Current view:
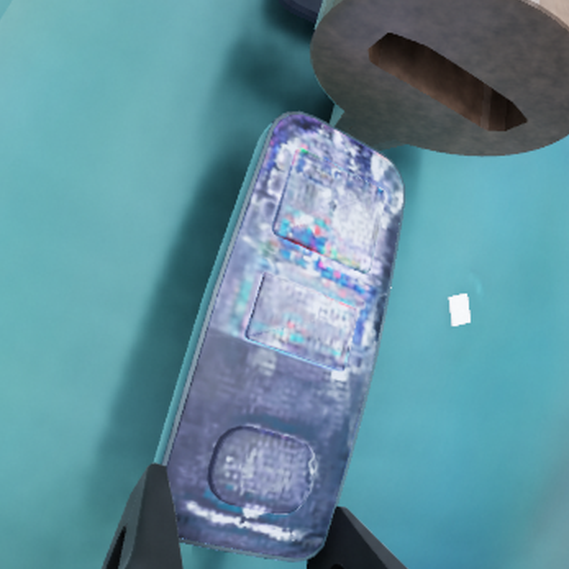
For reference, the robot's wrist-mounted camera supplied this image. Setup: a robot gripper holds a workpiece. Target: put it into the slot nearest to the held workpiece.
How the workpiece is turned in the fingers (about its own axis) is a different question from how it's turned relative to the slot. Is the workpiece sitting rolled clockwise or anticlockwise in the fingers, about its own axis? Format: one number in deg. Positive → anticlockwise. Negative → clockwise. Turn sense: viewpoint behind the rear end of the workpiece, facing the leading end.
0

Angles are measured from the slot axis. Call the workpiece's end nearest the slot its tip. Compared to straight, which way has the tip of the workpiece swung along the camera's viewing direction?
Away from the camera

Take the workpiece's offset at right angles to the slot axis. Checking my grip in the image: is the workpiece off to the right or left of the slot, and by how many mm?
Left, 28.4 mm

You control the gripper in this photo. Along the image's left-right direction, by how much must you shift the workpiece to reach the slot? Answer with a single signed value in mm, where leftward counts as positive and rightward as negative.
-28.4 mm

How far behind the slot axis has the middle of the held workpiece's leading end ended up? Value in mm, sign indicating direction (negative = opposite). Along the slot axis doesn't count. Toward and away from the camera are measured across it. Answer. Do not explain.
16.4

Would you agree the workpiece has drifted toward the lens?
No

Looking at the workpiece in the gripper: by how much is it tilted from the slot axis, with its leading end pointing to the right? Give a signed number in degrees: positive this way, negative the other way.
-1

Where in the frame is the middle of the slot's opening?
(451, 87)

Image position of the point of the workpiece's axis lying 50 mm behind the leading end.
(301, 298)

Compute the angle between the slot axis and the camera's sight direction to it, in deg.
55°

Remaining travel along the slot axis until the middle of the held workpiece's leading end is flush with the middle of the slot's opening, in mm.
15.3 mm

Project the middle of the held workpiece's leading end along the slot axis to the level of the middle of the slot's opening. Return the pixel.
(352, 97)

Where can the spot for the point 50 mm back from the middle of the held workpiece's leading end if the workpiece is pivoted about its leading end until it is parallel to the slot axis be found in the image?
(300, 303)
